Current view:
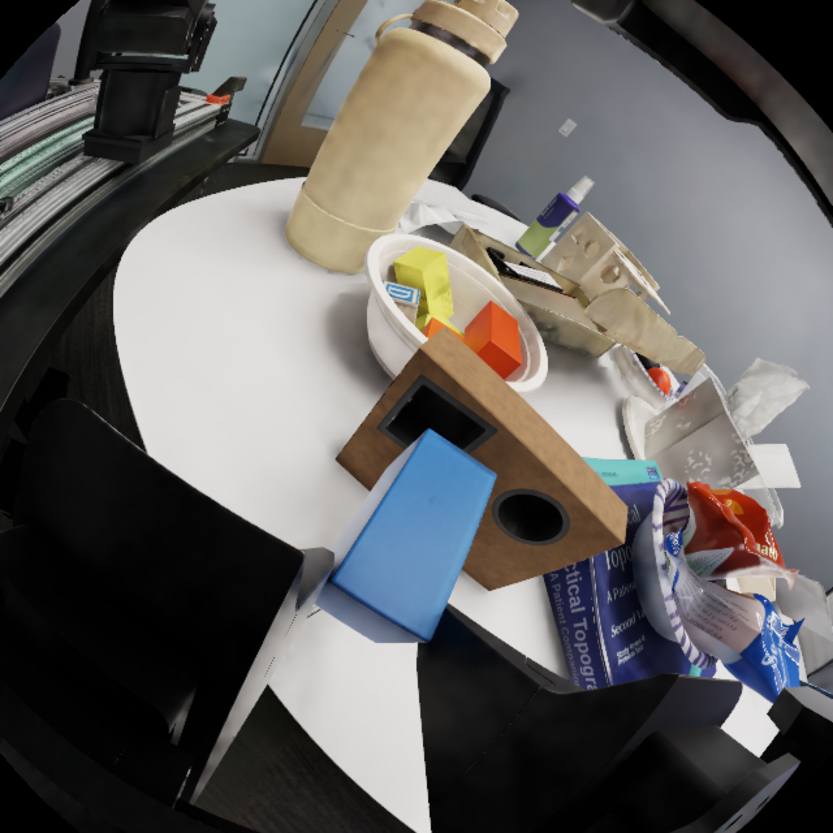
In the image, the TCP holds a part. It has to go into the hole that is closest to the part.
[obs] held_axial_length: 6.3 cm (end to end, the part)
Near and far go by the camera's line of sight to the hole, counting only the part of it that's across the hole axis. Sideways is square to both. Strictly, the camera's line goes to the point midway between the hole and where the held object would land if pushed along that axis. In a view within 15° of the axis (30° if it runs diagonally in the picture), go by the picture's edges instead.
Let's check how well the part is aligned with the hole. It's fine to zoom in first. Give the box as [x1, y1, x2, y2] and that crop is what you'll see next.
[300, 280, 680, 660]
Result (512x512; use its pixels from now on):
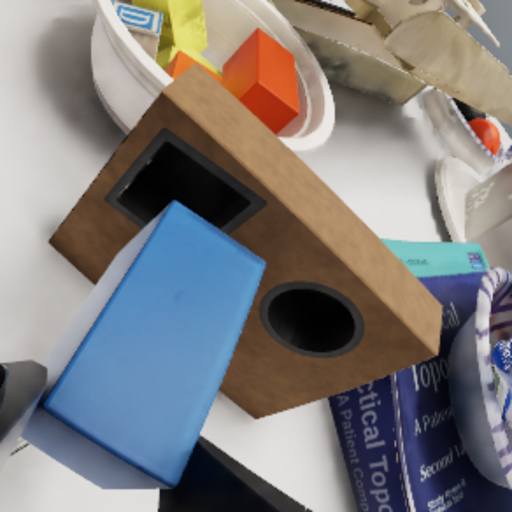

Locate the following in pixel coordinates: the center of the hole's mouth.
[178, 201]

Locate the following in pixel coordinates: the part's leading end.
[187, 256]

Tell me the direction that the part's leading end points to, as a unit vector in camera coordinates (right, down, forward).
[0.40, -0.57, 0.72]

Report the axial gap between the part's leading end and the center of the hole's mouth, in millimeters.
20

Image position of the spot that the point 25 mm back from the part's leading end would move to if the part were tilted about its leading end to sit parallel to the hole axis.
[144, 319]

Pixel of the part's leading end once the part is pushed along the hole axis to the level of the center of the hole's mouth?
[215, 215]

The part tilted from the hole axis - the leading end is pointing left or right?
Left

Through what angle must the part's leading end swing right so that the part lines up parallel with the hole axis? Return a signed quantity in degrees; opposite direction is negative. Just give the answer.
+4

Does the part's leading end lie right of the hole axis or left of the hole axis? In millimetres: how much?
12 mm right

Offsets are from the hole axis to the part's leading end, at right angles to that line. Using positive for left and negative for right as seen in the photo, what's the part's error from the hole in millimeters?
-12 mm

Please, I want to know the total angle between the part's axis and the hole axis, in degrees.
4
